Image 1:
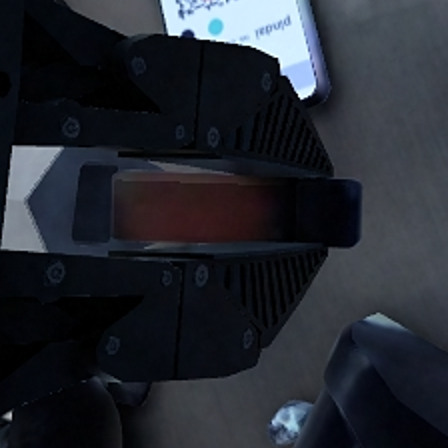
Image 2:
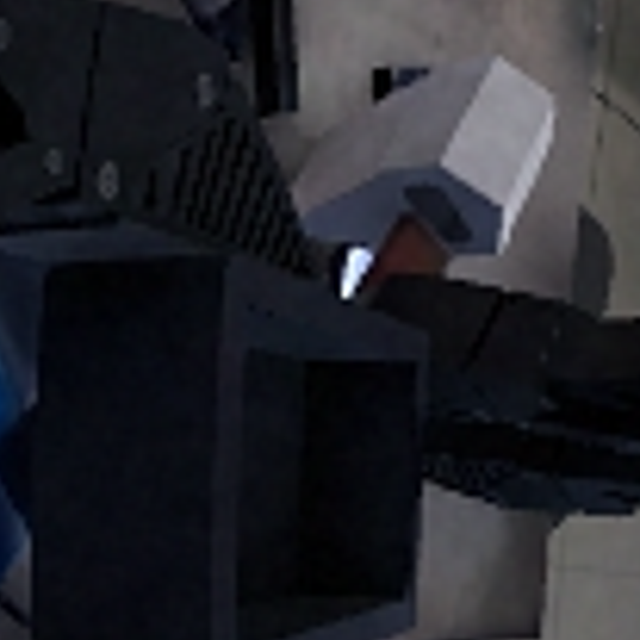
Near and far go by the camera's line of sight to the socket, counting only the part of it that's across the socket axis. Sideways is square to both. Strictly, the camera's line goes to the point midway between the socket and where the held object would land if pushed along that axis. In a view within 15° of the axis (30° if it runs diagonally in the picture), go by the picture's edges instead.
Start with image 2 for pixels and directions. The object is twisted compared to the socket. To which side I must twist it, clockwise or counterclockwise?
Clockwise
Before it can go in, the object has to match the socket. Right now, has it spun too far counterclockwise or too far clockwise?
counterclockwise
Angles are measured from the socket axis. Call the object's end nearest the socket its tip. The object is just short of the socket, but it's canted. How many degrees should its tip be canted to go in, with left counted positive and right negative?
+4°
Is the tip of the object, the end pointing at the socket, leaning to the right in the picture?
Yes
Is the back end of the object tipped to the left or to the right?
left
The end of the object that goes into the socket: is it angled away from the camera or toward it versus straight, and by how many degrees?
Toward the camera, 5°
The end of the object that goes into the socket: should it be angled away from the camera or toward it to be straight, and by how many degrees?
Away from the camera, 5°
